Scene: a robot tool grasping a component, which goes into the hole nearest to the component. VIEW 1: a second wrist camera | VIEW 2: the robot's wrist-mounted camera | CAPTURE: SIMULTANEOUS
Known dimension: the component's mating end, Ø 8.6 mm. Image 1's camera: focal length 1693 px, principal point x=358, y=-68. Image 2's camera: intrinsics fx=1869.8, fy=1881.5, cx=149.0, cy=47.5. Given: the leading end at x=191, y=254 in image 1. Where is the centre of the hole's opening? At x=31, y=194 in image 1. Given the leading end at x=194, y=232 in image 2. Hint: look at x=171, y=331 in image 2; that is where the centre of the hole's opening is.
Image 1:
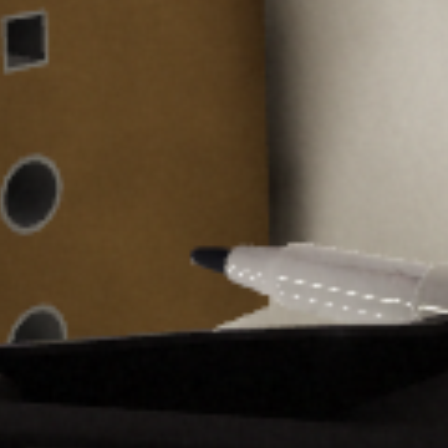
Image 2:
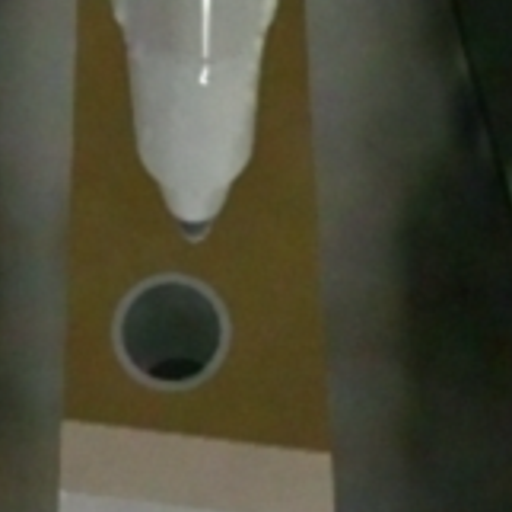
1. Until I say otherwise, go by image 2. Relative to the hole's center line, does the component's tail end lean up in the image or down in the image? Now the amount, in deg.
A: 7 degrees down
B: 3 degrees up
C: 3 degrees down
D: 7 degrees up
D

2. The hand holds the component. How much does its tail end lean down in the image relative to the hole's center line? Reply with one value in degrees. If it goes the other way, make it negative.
-7

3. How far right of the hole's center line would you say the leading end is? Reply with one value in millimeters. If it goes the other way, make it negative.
3

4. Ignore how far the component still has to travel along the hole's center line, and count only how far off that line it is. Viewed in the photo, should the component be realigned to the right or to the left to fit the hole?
Left
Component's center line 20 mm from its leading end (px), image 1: x=321, y=280
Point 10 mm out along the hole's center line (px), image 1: x=79, y=206
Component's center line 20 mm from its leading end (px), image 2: x=194, y=114
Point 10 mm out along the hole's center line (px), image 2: x=168, y=303
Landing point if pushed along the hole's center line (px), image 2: x=200, y=330
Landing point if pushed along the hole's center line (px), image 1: x=34, y=212
